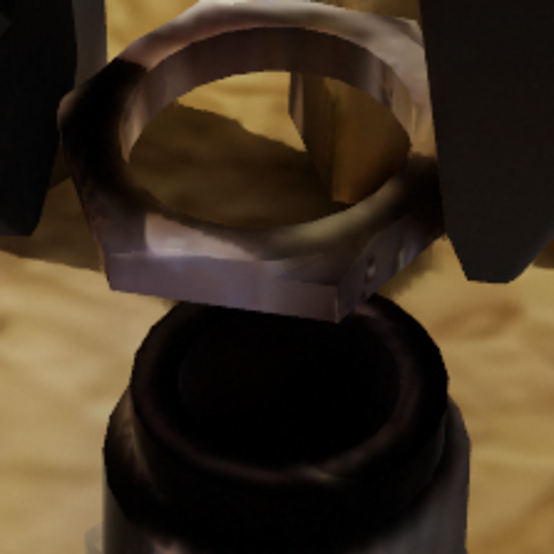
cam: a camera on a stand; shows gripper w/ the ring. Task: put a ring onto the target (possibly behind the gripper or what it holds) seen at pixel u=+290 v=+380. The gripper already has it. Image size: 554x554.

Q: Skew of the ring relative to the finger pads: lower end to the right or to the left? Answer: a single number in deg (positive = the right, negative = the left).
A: 0

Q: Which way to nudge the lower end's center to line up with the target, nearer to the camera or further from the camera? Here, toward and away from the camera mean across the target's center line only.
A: nearer

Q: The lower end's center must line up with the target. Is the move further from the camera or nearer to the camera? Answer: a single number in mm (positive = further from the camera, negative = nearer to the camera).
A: -9.0

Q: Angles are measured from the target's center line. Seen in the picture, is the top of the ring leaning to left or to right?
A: left

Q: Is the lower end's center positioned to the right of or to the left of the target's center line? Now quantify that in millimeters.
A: 1.6 mm left

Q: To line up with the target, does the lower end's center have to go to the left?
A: no

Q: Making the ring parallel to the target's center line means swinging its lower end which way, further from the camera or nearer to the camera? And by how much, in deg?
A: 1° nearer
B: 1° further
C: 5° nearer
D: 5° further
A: C

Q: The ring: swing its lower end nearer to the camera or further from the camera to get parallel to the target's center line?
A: nearer
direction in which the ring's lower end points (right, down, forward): [0.01, 0.67, 0.74]
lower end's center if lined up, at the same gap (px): [293, 258]
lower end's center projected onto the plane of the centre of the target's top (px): [268, 288]
